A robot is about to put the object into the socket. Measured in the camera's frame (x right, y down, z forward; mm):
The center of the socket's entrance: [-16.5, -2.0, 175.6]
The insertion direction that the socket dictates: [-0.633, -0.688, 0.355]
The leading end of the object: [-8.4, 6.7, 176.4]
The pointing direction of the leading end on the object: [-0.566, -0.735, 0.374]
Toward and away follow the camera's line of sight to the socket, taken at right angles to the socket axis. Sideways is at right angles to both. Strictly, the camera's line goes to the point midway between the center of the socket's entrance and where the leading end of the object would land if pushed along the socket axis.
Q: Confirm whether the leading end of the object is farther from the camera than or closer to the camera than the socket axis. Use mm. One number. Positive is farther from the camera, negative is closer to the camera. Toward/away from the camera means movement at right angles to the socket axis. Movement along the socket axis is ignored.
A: 4.9

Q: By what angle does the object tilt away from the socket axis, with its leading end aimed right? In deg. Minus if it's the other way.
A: 5

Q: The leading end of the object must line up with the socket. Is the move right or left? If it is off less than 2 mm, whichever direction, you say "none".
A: none
